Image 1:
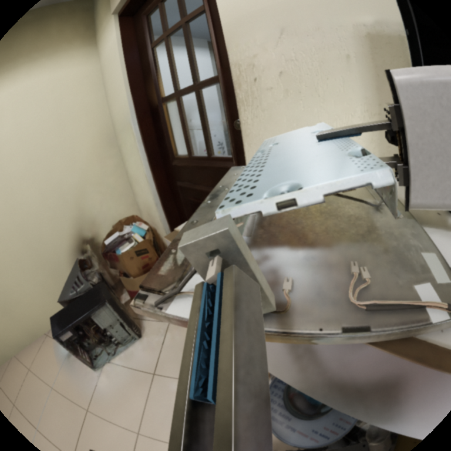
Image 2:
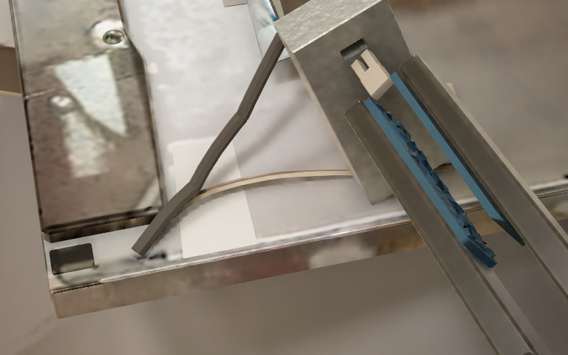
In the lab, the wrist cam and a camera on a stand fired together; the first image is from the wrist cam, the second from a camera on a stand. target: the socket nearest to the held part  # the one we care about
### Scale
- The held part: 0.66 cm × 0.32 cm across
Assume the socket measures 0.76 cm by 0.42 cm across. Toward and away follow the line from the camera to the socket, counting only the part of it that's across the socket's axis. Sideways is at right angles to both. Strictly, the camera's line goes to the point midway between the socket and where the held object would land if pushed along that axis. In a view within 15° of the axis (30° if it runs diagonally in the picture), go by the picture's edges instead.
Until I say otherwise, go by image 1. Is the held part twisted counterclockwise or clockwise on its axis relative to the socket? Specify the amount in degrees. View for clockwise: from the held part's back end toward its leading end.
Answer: Counterclockwise, 22°

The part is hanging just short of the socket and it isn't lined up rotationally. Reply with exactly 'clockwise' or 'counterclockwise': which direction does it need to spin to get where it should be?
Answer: clockwise

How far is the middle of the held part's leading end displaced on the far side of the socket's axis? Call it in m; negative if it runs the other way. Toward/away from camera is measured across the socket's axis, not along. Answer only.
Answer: 0.002

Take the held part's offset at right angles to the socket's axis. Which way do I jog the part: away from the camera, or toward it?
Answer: toward

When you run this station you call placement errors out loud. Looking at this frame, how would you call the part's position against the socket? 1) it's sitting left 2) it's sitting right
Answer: 2

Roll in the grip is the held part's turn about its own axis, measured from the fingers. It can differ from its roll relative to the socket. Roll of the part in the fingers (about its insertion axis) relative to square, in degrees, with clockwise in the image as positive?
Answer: -8°

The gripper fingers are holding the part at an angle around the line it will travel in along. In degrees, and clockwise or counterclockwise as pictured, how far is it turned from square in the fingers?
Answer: 8 degrees, counterclockwise

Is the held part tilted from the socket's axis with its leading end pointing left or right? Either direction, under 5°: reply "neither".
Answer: neither

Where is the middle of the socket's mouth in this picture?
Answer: [213, 253]

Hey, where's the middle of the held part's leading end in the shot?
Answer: [216, 260]

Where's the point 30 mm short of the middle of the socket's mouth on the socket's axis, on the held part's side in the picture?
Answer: [204, 303]

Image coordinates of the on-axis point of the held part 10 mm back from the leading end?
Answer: [213, 274]

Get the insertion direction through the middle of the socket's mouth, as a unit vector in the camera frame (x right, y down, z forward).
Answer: [0.07, -0.54, 0.84]

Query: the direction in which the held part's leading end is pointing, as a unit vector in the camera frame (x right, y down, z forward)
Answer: [0.09, -0.53, 0.85]

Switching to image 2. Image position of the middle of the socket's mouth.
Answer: [354, 49]

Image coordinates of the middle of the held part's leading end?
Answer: [361, 59]

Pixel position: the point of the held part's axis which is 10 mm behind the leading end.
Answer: [377, 82]

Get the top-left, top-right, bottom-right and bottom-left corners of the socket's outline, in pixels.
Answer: [339, 51], [364, 36], [369, 46], [344, 61]

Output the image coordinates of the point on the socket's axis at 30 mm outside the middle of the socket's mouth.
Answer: [405, 120]

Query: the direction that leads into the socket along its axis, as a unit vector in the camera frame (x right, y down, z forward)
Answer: [-0.40, -0.64, 0.65]

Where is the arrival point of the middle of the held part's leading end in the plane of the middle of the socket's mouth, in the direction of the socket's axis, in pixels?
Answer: [358, 54]

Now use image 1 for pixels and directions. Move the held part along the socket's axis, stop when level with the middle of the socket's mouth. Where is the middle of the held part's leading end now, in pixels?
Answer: [216, 257]

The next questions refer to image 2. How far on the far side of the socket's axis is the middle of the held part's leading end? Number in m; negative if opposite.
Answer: 0.003
